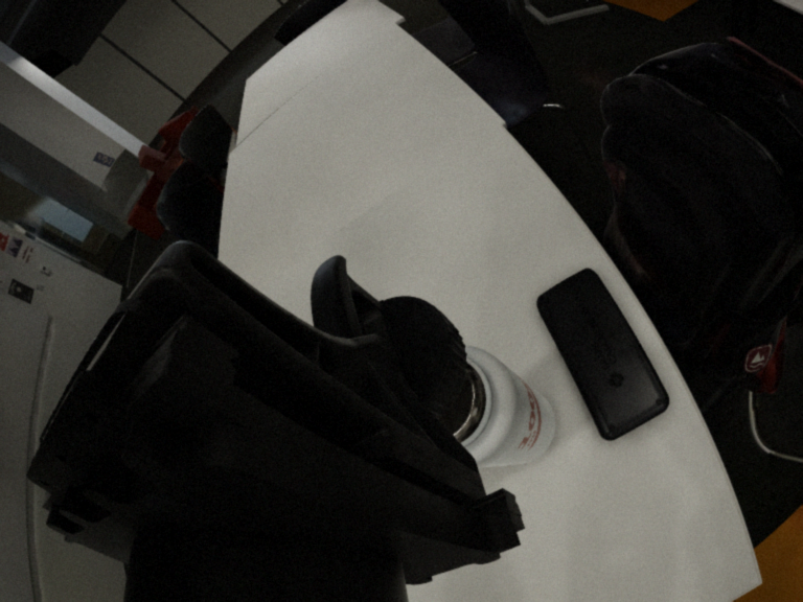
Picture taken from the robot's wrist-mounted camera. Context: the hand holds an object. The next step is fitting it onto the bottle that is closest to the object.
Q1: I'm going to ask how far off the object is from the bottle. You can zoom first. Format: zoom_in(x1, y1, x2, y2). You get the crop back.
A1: zoom_in(290, 160, 600, 470)
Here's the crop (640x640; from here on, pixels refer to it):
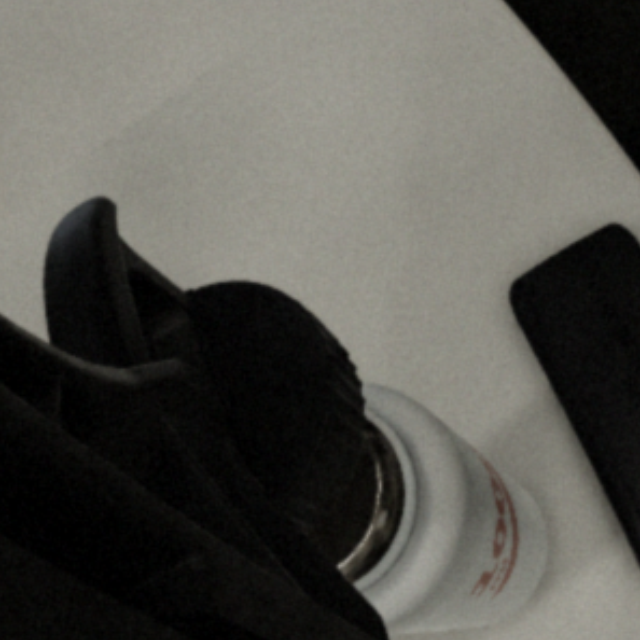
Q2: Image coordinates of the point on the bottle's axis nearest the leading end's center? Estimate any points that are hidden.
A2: (225, 468)
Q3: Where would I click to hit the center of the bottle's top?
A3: (292, 491)
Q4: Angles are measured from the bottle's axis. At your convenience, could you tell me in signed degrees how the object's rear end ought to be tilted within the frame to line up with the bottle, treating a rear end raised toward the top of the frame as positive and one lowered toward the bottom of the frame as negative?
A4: -4°
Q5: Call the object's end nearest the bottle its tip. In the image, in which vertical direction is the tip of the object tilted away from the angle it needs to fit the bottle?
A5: Down
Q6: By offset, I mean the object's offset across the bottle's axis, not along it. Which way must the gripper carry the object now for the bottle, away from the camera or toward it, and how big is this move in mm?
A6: Away from the camera, 1.6 mm.
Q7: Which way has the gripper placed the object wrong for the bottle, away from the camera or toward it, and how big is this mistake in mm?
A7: Toward the camera, 1.6 mm.
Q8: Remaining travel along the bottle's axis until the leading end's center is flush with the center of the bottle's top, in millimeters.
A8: 39.0 mm
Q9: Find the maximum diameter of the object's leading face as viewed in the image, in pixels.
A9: 259
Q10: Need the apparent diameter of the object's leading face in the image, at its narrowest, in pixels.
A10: 212
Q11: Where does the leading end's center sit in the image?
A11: (245, 432)
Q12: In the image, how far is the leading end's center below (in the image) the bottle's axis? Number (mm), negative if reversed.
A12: -10.6
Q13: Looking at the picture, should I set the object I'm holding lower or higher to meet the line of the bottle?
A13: lower
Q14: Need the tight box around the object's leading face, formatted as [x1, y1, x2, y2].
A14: [141, 313, 367, 562]
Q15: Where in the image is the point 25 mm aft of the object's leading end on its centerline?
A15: (192, 401)
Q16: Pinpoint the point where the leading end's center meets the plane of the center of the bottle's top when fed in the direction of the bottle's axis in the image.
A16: (309, 460)
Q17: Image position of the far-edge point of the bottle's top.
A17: (217, 461)
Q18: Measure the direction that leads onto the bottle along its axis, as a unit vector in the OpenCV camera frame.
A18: [0.51, 0.37, 0.78]
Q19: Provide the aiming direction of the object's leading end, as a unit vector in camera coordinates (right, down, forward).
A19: [0.52, 0.43, 0.74]
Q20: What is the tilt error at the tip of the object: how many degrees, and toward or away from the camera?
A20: 3° toward the camera
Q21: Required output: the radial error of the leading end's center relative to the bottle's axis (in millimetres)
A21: 10.7
